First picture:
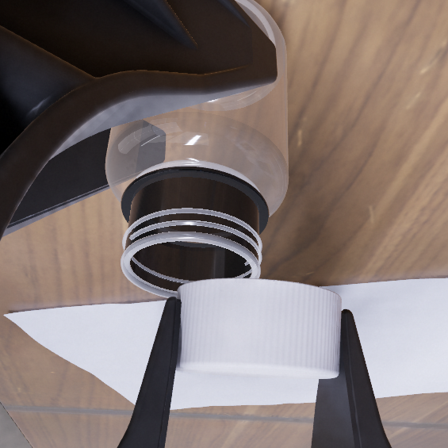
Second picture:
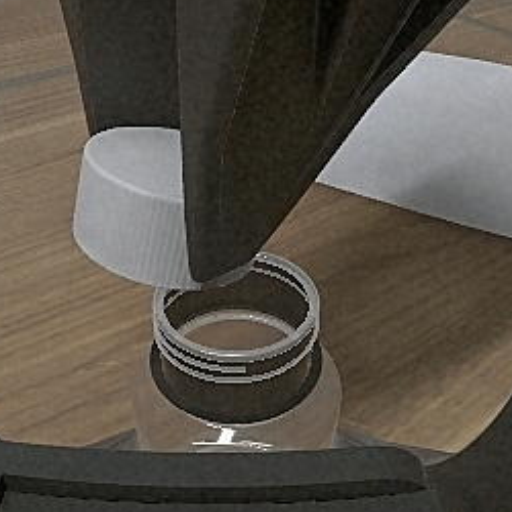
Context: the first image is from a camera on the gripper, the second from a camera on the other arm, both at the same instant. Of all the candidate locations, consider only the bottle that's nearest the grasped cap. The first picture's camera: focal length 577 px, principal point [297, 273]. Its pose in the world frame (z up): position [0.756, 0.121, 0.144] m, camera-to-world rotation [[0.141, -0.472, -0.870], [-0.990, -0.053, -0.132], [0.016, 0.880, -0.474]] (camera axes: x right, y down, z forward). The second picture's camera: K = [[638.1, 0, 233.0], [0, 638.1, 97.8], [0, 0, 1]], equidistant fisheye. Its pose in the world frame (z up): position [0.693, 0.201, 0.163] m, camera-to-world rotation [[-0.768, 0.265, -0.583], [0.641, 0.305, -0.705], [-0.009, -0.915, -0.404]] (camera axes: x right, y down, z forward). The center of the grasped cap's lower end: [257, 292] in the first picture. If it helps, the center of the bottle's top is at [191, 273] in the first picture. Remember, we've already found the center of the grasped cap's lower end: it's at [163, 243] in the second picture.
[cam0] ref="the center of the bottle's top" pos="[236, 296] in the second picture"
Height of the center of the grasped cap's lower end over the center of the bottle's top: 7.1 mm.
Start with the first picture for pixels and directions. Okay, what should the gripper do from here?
Swing the grasped cap's tail end 15.5 deg to the near side, pivoting on its leading end. Move the grasped cap 15 mm left and 6 mm to the far side. Then push it straight on.
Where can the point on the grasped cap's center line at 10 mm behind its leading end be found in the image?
[254, 336]
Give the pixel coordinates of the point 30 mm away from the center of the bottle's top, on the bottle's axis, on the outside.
[181, 397]
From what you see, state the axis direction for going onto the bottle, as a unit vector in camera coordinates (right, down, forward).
[-0.02, -0.88, 0.47]
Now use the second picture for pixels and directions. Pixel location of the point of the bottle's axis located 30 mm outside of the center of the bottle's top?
[234, 164]
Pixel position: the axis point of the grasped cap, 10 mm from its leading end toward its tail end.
[171, 199]
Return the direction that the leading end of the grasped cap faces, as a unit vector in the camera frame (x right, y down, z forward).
[-0.21, 0.94, 0.25]
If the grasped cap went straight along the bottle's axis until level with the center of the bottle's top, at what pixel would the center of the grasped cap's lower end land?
[165, 271]
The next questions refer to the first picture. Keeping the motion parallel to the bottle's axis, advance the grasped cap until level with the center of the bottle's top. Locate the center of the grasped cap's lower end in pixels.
[257, 265]
